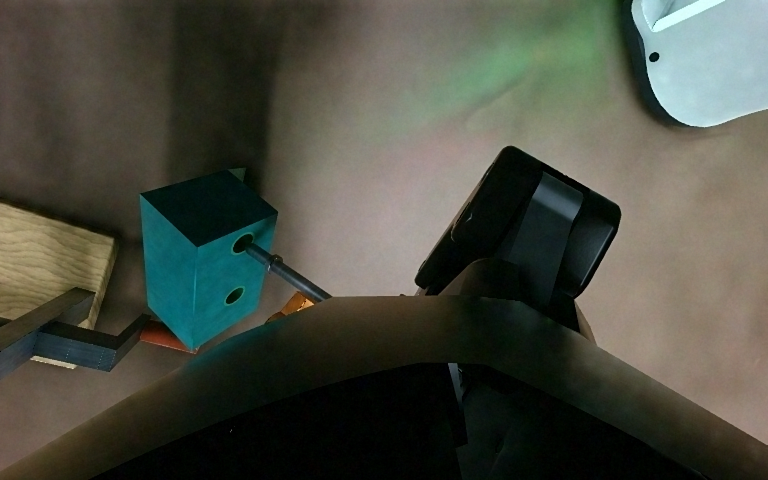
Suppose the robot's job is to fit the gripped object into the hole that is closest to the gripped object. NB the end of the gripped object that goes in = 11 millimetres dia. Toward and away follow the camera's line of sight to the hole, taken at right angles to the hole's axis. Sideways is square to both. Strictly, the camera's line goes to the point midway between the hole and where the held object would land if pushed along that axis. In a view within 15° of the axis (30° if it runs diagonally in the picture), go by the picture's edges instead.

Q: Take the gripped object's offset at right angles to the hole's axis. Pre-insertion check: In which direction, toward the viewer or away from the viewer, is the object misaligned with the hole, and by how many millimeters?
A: Away from the viewer, 3.5 mm

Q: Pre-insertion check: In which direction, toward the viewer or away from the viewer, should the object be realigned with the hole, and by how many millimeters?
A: Toward the viewer, 3.5 mm

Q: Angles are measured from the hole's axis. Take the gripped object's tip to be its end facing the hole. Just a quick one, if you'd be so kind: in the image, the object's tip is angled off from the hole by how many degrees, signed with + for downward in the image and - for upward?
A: +5.8°

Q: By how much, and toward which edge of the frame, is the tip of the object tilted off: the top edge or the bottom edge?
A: 5.8° toward the bottom edge

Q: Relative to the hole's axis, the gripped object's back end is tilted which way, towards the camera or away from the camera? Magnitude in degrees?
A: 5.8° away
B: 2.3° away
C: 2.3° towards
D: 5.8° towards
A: D

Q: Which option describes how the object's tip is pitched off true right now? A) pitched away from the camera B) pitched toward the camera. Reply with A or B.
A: A

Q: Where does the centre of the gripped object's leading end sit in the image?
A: [247, 246]

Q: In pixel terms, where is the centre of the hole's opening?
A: [243, 243]

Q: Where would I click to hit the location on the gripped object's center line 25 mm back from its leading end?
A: [280, 268]

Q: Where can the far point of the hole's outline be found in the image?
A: [247, 247]

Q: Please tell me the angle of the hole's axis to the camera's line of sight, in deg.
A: 59.6

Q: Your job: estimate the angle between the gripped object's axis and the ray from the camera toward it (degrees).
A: 54.7

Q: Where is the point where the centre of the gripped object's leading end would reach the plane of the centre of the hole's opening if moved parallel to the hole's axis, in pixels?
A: [246, 245]
